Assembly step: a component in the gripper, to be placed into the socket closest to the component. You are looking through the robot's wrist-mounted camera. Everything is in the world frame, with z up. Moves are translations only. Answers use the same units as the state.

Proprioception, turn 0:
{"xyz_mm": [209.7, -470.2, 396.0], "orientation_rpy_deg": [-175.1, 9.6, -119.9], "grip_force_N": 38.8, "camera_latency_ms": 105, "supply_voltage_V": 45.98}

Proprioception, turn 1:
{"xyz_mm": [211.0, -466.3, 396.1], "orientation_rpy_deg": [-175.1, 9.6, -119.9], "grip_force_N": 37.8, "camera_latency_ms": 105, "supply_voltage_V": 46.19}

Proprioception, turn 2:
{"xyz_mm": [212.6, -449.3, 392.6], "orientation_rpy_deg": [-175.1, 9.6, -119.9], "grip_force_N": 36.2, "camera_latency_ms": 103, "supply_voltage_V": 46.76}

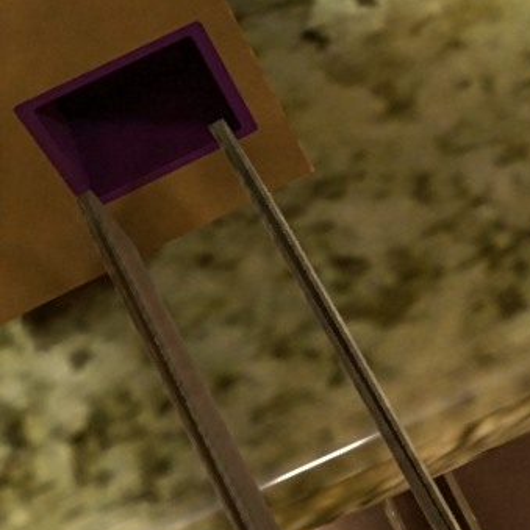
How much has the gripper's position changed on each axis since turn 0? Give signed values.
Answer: [2.9, 20.9, -3.4]
